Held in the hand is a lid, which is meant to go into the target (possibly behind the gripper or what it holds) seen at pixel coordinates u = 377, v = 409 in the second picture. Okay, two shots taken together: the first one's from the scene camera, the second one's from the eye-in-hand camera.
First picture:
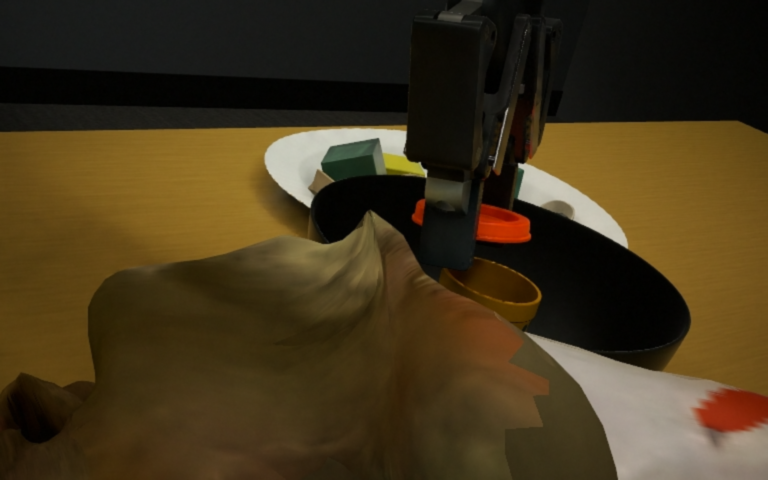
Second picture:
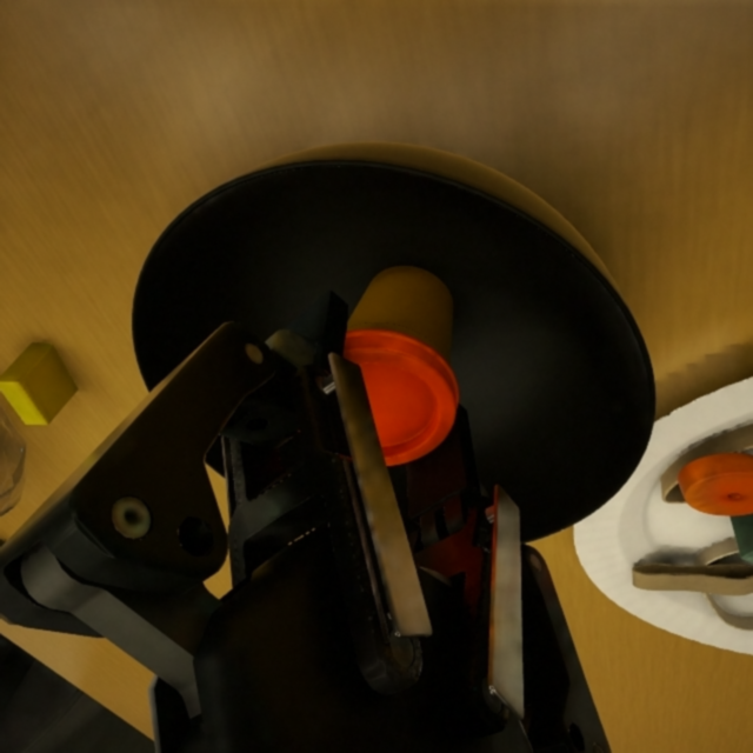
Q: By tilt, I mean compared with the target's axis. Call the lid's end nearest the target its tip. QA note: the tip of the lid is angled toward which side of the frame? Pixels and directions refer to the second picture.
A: Left
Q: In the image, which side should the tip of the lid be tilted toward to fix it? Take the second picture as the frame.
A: Right
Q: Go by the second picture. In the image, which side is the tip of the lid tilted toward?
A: Left
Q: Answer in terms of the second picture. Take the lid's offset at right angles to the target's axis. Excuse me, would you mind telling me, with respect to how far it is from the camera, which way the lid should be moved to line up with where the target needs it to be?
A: Farther from the camera
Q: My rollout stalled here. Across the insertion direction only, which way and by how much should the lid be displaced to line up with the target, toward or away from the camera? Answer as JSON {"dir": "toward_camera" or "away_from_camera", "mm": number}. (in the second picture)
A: {"dir": "away_from_camera", "mm": 18}
